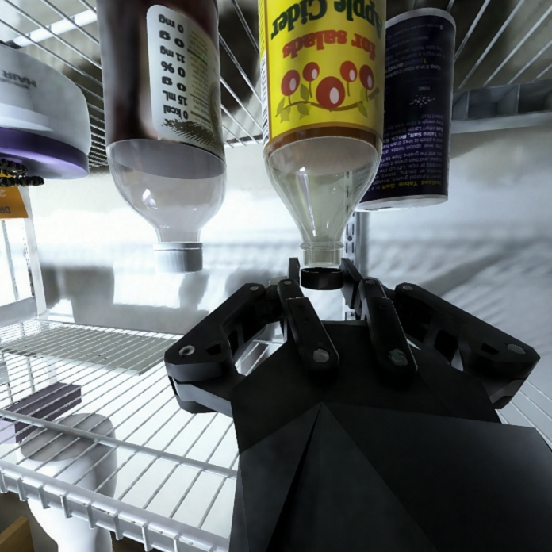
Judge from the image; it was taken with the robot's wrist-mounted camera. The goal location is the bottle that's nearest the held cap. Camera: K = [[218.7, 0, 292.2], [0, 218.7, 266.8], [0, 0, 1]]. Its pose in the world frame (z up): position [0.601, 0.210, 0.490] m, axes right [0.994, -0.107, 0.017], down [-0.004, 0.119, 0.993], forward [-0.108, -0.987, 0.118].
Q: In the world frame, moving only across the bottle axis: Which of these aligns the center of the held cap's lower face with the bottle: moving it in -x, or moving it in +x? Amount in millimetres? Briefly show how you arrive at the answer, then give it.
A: Move right ≈ -0.3 mm, along [1.00, 0.02, 0.00]
Move away from the camera ≈ -9.1 mm, along [0.02, -1.00, 0.00]
x: -0.3 × 1.0 + -9.1 × 0.02 = -0.5 mm
Answer: -x, 0.5 mm
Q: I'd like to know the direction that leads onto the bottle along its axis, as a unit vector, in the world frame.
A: [0.00, 0.00, -1.00]
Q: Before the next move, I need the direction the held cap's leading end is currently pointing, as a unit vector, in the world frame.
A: [0.02, 0.00, -1.00]
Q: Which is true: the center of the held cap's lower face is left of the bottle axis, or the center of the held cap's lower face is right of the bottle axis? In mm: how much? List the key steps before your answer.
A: Leading end at (321, 269), bottle at (321, 265)
Gap along the axis ≈ 4.1 mm
Pushed straight on, it lands at (321, 263)
Its miss has a component of 0.5 px right
Scale that way ≈ 1.5 px/mm
Offset = 0.5 / 1.5 = 0.3 mm
Answer: right, 0.3 mm
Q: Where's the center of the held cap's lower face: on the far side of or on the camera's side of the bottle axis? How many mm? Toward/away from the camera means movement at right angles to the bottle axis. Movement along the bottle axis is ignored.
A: Can't tell exactly from this view: somewhere between 6.0 mm to the camera's side and 19.0 mm to the far side. A closer look or another angle would help.
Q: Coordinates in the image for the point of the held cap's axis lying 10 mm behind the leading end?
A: (321, 283)
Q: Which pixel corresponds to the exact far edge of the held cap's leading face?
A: (321, 267)
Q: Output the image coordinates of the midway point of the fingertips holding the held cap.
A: (318, 268)
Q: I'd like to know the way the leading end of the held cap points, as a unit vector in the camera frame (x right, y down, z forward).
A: [0.00, -0.99, -0.12]
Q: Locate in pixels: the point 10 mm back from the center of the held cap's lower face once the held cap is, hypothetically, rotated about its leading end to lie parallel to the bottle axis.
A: (321, 283)
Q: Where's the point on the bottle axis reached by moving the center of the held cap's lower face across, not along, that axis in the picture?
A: (321, 271)
